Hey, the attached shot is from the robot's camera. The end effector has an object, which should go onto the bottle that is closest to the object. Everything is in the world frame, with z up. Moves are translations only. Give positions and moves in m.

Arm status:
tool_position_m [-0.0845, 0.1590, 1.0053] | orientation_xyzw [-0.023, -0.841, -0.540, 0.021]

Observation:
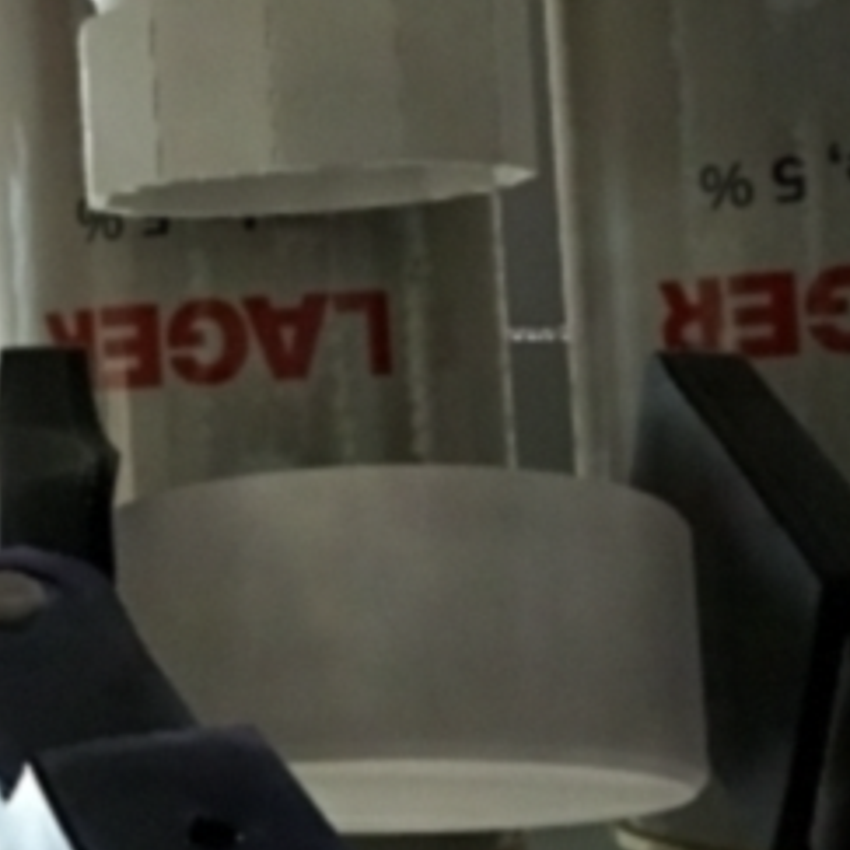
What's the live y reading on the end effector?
0.1590
